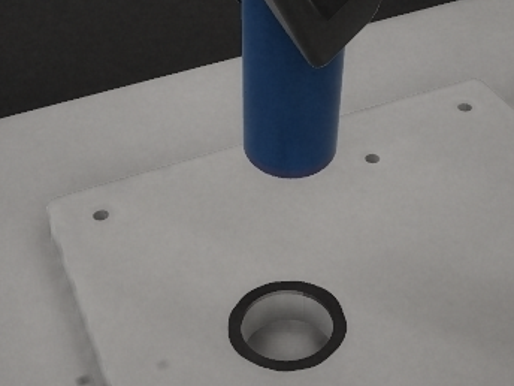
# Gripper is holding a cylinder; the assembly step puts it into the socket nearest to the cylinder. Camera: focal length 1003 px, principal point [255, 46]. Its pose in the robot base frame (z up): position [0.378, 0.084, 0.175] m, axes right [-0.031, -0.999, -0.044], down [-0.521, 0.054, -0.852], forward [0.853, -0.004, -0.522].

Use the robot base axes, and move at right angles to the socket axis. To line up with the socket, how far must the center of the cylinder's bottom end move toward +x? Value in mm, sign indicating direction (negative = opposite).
-7
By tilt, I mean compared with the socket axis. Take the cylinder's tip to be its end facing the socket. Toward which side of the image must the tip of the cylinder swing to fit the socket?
Right
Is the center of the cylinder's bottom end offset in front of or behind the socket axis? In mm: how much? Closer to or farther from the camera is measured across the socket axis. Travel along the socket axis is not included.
Behind, 7 mm
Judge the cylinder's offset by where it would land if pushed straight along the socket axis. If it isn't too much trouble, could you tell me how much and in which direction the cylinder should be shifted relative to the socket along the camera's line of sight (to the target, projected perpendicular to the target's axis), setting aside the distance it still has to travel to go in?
7 mm toward the camera
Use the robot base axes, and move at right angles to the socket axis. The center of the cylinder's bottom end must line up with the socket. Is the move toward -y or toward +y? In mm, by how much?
+y, 2 mm
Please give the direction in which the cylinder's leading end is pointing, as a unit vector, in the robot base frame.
[0.18, 0.04, -0.98]
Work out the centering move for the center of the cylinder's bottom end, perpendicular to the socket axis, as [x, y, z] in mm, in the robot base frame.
[-7.0, 1.9, 0.0]
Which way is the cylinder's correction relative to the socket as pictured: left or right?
Left
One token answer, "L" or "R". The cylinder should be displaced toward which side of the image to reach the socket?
L
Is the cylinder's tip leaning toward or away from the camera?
It's leaning away from the camera.
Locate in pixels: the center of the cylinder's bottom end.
[289, 144]
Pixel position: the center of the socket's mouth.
[286, 324]
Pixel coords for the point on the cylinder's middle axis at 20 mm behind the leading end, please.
[293, 59]
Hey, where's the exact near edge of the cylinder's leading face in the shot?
[290, 181]
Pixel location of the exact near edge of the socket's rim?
[288, 361]
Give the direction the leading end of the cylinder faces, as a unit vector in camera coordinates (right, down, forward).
[0.00, 0.74, 0.67]
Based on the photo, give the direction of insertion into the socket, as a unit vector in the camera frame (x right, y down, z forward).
[0.04, 0.85, 0.52]
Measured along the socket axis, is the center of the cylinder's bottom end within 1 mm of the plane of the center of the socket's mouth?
No
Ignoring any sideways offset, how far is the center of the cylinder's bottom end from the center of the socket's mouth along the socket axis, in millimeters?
36 mm
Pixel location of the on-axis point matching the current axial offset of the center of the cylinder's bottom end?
[280, 171]
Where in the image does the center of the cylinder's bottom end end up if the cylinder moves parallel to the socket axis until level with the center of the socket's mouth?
[294, 295]
